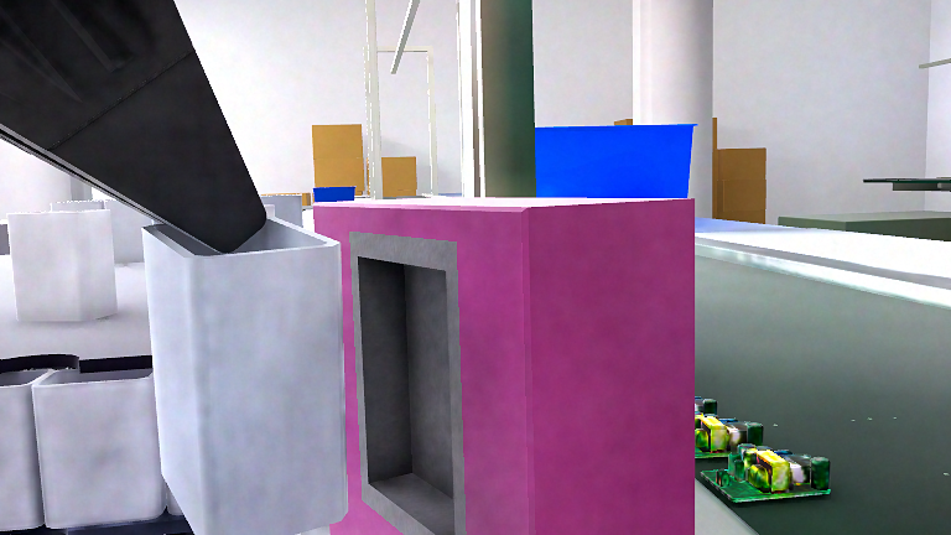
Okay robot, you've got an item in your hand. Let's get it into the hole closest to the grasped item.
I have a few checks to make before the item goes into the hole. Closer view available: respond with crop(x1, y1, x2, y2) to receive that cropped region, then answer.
crop(0, 25, 510, 535)
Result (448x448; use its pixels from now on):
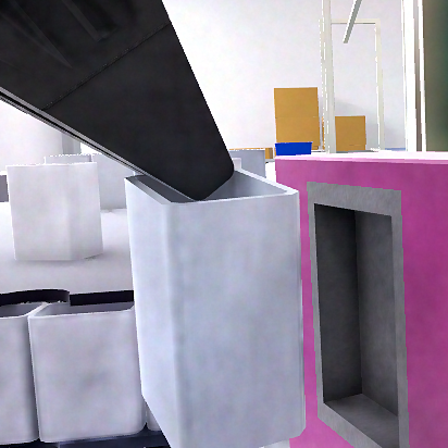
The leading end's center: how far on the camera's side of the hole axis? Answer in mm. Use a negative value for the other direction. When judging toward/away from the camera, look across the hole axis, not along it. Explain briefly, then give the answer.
Leading end at (272, 291), hole at (353, 320)
Gap along the axis ≈ 15.6 mm
Pushed straight in, it lands at (340, 281)
Its miss has a component of 7.2 px away from the camera
Scale that way ≈ 1.9 px/mm
Offset = 7.2 / 1.9 = 3.8 mm
Answer: -3.8
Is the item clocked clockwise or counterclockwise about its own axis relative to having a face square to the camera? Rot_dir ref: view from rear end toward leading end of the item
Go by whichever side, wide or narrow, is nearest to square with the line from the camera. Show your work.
Across its leading end, its midline runs from (267, 179) to (276, 395)
Square to the camera, that would run from (254, 180) to (290, 404)
So it's rolled about 19° clockwise
Answer: clockwise
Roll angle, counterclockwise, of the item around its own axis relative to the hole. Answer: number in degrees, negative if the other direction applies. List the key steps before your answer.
Across its leading end, its midline runs from (267, 179) to (276, 395)
Matched to the hole, that would run from (263, 177) to (280, 399)
So it's rolled about 6° clockwise
Answer: -6
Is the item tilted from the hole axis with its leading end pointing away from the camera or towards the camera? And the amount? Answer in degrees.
1° away
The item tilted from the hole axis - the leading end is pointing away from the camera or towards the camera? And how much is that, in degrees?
1° away
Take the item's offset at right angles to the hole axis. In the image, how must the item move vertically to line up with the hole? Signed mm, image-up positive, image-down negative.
-9.0 mm
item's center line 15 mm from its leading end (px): (200, 303)
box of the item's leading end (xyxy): [239, 168, 309, 430]
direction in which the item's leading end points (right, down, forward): [0.84, -0.11, 0.53]
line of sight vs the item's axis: 71°
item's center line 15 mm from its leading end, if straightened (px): (199, 301)
